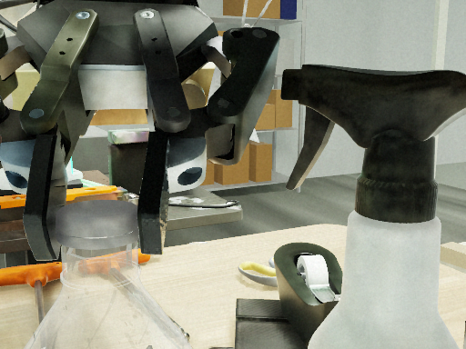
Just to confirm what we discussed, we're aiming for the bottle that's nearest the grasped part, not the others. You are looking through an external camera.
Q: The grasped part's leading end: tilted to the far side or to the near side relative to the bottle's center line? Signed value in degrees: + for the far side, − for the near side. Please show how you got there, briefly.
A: Leading end at (100, 236)
10 mm back along its center line: (99, 206)
If it were straight, that would be at (98, 206)
The difference has a component of 0.1 px to the far side
At about 0.77 px/mm, that's 0.1 / 0.77 = 0.1 mm
Its back end leans asin(0.1 / 10) = 1° that way, so its leading end points to the near side
Answer: -1

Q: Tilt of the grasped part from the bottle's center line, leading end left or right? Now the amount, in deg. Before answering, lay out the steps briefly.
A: Leading end at (100, 236)
10 mm back along its center line: (99, 206)
If it were straight, that would be at (98, 206)
The difference has a component of 0.5 px right
At about 3.28 px/mm, that's 0.5 / 3.28 = 0.2 mm
Its back end leans asin(0.2 / 10) = 1° that way, so its leading end points left
Answer: left, 1°
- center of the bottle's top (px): (100, 248)
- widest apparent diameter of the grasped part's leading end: 86 px
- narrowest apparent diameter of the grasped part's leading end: 24 px
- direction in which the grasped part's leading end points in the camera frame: [-0.01, 0.98, 0.18]
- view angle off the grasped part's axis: 73°
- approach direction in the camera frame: [0.00, 0.98, 0.19]
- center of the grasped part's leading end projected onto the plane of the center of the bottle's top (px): (100, 249)
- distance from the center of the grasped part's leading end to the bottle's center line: 1.5 mm
